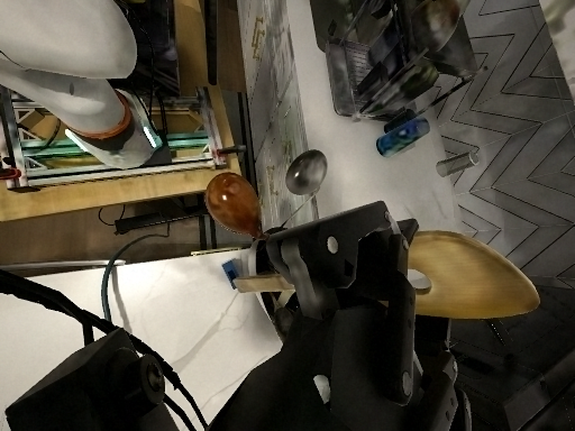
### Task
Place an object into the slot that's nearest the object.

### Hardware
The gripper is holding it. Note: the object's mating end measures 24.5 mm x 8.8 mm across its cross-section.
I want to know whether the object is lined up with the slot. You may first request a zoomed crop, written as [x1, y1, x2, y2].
[180, 220, 300, 340]
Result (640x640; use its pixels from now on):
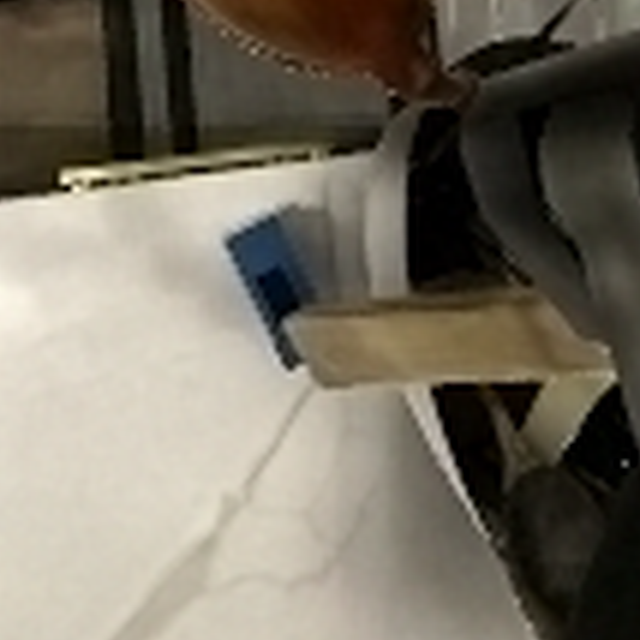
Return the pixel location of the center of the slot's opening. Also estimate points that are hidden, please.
(283, 301)
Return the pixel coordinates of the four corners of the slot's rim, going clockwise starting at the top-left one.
(254, 278), (281, 263), (311, 324), (285, 339)
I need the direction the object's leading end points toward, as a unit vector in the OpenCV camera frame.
[-0.64, 0.29, 0.71]
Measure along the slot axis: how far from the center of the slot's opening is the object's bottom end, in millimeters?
Can't tell exactly when looking along the axis: probably 89 to 134 mm. A look from the side would settle it.
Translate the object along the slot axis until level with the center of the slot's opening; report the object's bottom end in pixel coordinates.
(283, 302)
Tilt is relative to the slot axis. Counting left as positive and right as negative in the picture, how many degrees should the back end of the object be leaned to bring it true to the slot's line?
21°
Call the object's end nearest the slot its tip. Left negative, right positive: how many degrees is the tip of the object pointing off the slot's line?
-21°
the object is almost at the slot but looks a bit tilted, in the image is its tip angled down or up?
its tip is angled down.
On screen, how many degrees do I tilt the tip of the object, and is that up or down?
9°, up
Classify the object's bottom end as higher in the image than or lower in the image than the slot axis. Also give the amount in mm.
Hard to tell from this view: somewhere between 8.0 mm higher and 2.0 mm lower. A closer look or another angle would help.
